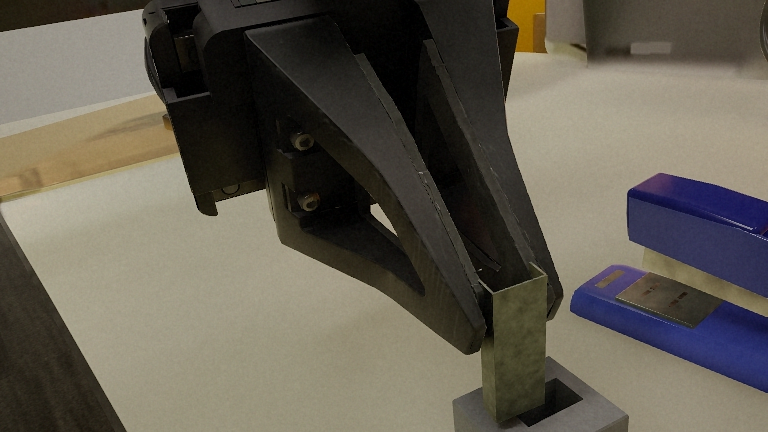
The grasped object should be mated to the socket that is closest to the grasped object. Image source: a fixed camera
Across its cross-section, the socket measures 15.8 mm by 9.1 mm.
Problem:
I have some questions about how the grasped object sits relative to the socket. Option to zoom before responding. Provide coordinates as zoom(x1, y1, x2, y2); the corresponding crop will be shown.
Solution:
zoom(340, 132, 640, 432)
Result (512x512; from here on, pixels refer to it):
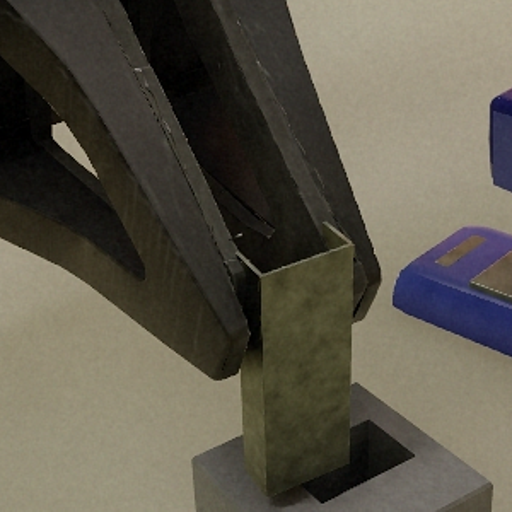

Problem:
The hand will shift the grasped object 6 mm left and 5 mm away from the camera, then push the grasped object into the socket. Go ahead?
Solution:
No. That move goes the wrong way. Tilt the grasped object's tail end 5° away from the camera, pivoting on its lower end. Twist it 5° counterclockwise, as seen from its tail end. Move the grasped object 6 mm right and 5 mm away from the camera. Then push it straight in.

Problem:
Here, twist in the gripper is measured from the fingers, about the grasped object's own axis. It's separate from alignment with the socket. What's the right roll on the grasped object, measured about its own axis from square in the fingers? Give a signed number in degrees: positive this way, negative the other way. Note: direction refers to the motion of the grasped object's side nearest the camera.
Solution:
-1
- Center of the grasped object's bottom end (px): (297, 466)
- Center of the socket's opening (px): (346, 459)
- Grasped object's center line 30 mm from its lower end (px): (294, 277)
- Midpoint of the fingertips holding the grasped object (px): (292, 320)
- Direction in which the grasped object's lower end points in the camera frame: [0.11, 0.88, 0.47]
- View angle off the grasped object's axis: 44°
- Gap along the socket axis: 3 mm
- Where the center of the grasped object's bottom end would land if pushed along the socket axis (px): (297, 485)
